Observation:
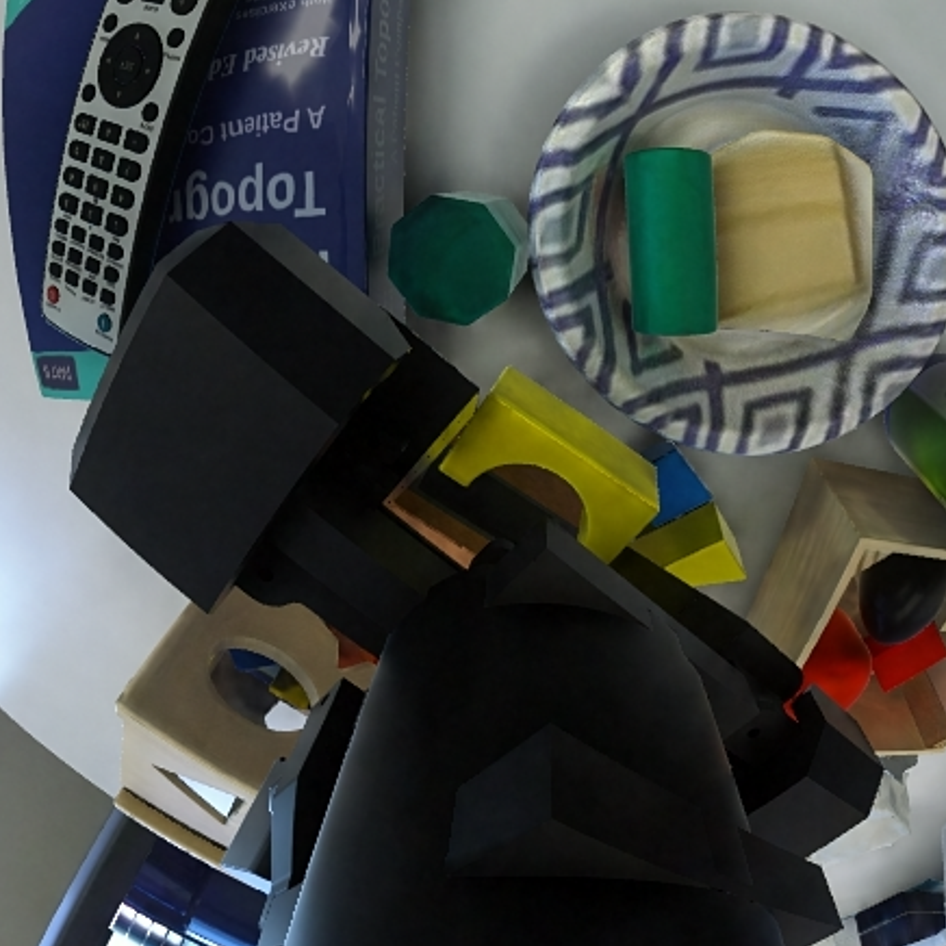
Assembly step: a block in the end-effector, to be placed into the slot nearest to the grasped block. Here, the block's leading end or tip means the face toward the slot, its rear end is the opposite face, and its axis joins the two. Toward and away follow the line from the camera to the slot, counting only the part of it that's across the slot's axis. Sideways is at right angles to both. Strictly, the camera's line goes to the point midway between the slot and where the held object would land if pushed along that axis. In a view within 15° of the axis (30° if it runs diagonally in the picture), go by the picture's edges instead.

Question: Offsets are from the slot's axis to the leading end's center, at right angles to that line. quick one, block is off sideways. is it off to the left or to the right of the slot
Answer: to the right
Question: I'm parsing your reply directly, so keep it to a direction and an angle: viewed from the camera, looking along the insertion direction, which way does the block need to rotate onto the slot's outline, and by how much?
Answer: counterclockwise 3°
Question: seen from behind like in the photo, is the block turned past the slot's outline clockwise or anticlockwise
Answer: clockwise
